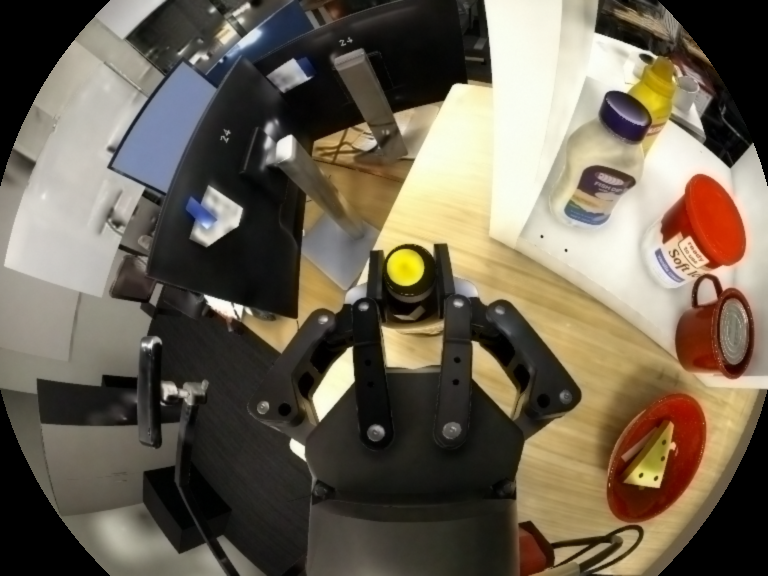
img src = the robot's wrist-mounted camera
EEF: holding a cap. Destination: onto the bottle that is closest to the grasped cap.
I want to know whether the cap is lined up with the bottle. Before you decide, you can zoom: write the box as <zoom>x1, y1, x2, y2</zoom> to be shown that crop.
<zoom>350, 220, 480, 350</zoom>
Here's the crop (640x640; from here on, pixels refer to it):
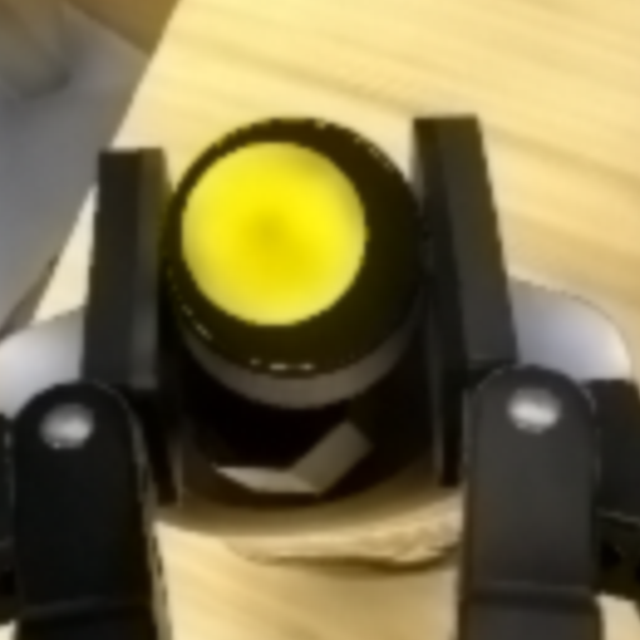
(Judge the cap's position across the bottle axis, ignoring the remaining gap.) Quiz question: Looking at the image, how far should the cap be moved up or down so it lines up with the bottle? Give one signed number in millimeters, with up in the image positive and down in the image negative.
-9.4 mm
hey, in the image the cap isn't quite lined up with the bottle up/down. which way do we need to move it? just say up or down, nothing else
down
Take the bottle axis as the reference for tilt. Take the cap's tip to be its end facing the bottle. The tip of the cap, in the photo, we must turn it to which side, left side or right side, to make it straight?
right
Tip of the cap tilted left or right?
Left
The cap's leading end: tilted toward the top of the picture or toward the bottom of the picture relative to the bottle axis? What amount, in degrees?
up, 9°
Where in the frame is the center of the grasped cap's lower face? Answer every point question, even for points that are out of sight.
(297, 278)
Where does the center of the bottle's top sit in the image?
(258, 377)
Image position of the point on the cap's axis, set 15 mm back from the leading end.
(295, 260)
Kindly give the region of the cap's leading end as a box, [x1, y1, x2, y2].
[169, 153, 425, 407]
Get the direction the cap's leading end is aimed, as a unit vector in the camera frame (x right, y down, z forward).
[0.11, 0.10, 0.99]
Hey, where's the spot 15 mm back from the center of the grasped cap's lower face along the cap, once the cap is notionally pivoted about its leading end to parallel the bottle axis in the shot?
(269, 241)
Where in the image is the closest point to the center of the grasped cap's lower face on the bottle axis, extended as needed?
(234, 357)
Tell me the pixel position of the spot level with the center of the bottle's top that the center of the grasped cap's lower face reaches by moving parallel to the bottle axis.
(317, 304)
